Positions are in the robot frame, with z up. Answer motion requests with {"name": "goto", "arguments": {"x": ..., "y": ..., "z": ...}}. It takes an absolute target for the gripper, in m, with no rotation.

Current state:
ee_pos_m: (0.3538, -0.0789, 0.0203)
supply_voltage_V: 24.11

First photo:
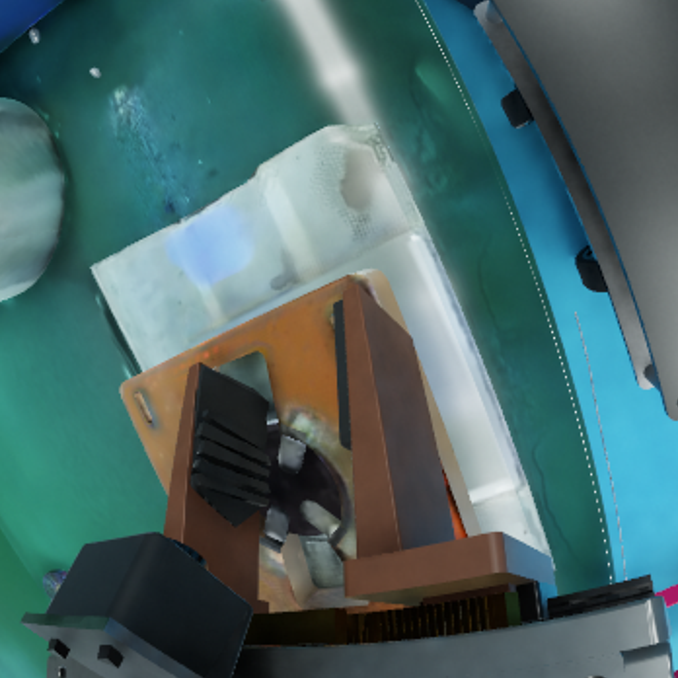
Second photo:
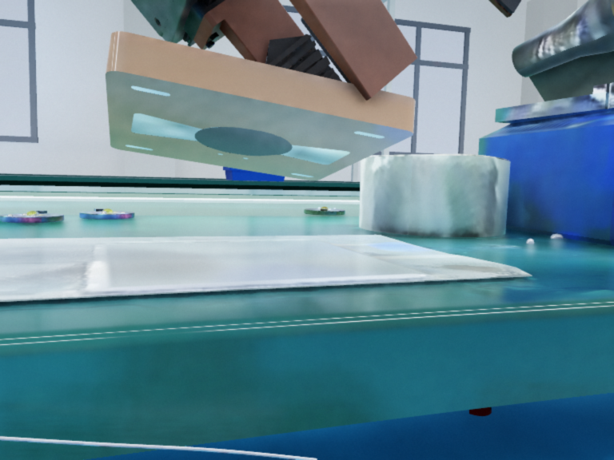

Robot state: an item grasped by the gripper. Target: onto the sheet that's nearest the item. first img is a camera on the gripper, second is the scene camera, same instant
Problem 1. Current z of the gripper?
0.0203 m

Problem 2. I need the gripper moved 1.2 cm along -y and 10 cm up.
{"name": "goto", "arguments": {"x": 0.3538, "y": -0.0909, "z": 0.1203}}
